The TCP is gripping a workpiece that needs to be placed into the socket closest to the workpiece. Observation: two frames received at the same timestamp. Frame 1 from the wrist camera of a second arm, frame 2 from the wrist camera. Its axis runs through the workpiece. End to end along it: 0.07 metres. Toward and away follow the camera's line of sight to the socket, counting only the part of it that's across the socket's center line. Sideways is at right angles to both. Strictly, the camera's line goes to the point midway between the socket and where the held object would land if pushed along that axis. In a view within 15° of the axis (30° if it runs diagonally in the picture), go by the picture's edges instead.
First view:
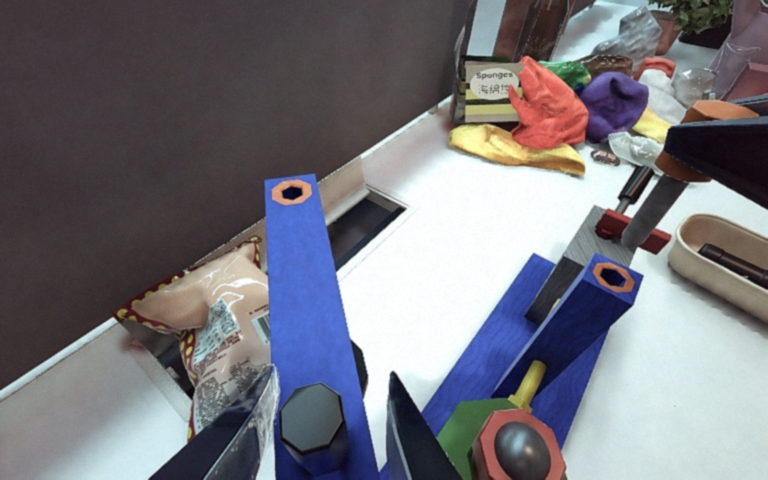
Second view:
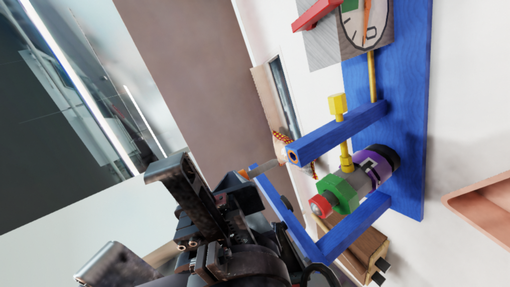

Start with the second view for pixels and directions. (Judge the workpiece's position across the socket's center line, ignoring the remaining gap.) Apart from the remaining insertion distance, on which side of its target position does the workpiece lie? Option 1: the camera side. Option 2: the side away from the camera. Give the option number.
2

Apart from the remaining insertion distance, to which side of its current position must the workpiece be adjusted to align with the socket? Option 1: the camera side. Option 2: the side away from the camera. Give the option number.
1

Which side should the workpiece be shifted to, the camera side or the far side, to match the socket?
The camera side, 2.1 mm.

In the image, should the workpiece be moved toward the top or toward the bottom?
Bottom

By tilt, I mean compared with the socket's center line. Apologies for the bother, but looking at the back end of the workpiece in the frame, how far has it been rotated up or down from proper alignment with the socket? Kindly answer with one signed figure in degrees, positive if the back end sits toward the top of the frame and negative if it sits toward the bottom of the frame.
+2°

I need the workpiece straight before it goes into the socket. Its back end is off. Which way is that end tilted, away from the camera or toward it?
Away from the camera.

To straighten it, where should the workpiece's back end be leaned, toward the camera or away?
It should be leaned toward the camera.

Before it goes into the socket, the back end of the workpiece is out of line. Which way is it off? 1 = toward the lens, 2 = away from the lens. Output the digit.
2
